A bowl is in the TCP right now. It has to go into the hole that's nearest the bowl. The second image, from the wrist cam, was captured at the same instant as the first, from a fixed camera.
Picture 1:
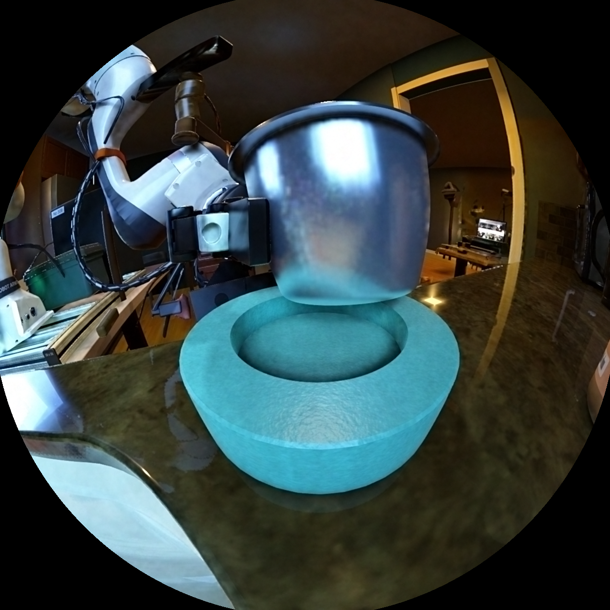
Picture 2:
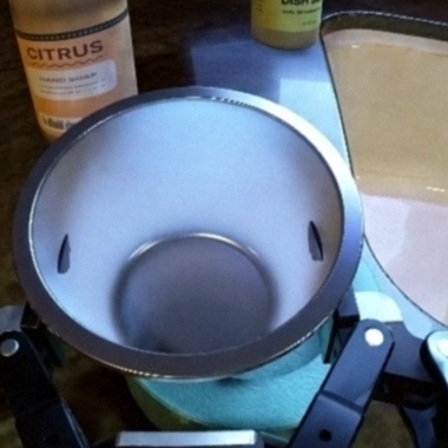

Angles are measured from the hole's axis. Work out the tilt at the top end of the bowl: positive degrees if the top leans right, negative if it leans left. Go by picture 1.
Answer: -5°

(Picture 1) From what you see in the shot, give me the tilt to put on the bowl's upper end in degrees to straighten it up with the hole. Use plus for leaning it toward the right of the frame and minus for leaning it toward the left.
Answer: 5°

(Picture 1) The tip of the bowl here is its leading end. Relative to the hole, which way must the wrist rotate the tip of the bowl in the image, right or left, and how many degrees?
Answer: Left, 5 degrees

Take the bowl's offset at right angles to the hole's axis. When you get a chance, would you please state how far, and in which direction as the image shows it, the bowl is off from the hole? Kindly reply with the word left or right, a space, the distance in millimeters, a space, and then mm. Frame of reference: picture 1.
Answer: right 12.6 mm

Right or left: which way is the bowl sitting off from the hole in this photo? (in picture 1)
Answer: right

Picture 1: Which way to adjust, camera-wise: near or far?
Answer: Near.

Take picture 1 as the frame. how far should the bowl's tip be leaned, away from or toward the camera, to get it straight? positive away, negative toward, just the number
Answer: +9°

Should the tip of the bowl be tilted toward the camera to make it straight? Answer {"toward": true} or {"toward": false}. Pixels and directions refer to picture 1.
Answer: {"toward": false}

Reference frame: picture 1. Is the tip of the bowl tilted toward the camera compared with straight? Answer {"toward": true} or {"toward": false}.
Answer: {"toward": true}
